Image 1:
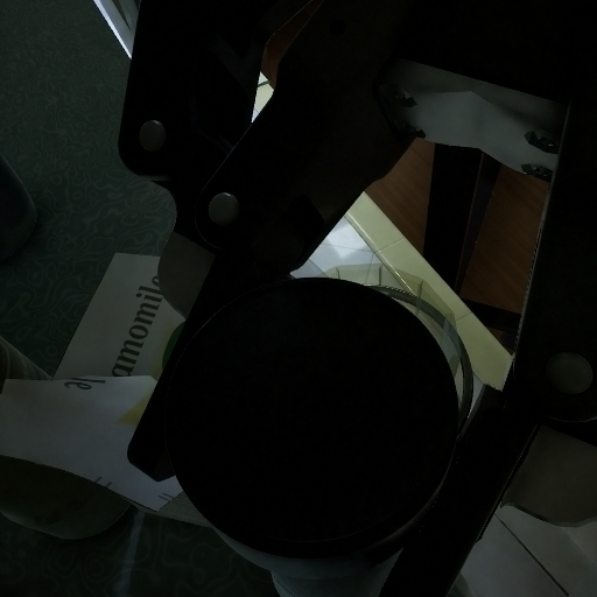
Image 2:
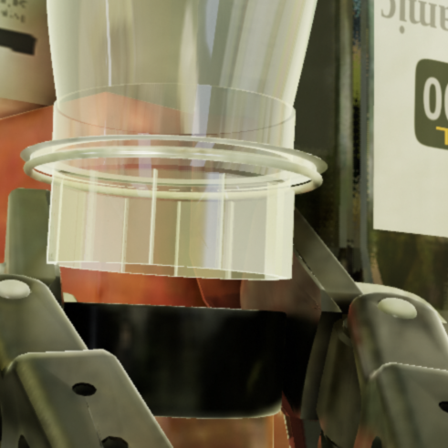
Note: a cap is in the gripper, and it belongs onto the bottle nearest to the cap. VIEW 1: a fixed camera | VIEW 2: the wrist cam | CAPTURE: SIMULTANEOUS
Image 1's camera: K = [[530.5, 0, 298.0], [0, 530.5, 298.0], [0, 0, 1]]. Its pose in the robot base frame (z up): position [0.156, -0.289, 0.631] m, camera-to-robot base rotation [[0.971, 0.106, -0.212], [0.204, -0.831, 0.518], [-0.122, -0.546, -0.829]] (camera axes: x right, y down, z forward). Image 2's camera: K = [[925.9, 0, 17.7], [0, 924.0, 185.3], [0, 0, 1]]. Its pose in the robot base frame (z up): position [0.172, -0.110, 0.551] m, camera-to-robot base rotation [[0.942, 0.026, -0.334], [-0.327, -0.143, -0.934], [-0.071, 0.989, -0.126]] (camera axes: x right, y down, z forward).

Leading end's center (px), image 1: (315, 434)
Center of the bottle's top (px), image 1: (362, 337)
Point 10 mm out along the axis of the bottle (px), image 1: (361, 308)
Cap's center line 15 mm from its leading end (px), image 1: (307, 397)
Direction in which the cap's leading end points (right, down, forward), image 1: [0.10, 0.54, 0.83]
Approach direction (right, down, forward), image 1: [0.12, 0.55, 0.83]
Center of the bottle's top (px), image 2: (163, 271)
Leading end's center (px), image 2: (159, 306)
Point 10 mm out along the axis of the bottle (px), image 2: (160, 341)
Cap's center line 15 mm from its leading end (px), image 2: (156, 398)
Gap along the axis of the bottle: 4.9 mm
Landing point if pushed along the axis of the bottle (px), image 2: (160, 276)
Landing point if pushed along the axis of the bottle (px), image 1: (318, 444)
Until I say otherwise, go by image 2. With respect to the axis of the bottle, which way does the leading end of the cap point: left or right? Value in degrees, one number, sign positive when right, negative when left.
-1
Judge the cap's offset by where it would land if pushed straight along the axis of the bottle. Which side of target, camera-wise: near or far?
Far.
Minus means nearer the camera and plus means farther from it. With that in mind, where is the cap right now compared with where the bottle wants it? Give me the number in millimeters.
+21.3 mm
